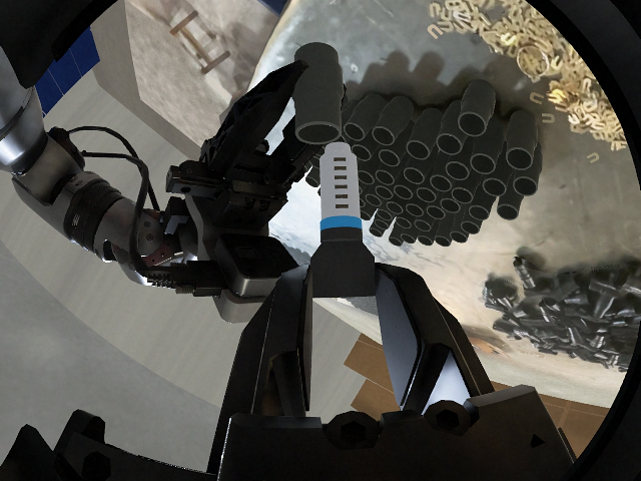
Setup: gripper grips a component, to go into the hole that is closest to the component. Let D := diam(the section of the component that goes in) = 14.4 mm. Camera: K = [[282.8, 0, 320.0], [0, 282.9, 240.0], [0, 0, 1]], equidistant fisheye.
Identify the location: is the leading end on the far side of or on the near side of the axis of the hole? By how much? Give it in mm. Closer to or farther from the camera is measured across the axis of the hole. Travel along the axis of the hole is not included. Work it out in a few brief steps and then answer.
Leading end at [337, 147], hole at [318, 134]
Gap along the axis ≈ 12.4 mm
Pushed straight in, it lands at [336, 121]
Its miss has a component of 12.1 px to the near side
Scale that way ≈ 1.14 px/mm
Offset = 12.1 / 1.14 = 10.6 mm
=> 10.6 mm to the near side
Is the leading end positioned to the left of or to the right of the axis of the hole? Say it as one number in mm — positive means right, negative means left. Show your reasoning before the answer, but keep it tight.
Leading end at [337, 147], hole at [318, 134]
Gap along the axis ≈ 12.4 mm
Pushed straight in, it lands at [336, 121]
Its miss has a component of 18.2 px right
Scale that way ≈ 2.31 px/mm
Offset = 18.2 / 2.31 = 7.9 mm
=> 7.9
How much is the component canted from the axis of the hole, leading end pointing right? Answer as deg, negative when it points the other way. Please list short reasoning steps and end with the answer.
Leading end at [337, 147]
50 mm back along its center line: [342, 274]
If it were straight, that would be at [343, 274]
The difference has a component of 0.8 px left
At about 2.76 px/mm, that's 0.8 / 2.76 = 0.3 mm
Its tail end leans asin(0.3 / 50) = 0° that way
=> 0
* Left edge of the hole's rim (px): [298, 135]
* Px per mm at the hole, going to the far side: 1.1
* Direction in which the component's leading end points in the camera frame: [-0.02, -0.99, 0.16]
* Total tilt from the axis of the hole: 1 degree
